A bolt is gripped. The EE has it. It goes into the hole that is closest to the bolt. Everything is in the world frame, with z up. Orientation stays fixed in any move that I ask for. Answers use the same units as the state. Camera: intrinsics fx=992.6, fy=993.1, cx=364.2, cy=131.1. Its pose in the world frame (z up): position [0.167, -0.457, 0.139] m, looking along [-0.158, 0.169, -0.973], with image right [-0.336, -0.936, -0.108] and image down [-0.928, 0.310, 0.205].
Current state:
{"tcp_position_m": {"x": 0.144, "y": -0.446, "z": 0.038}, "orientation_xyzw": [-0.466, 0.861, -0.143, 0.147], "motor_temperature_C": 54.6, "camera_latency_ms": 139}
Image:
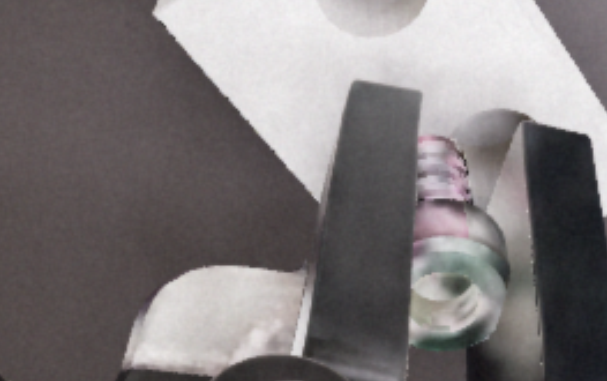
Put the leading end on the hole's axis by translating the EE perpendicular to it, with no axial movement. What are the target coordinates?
{"x": 0.142, "y": -0.453, "z": 0.037}
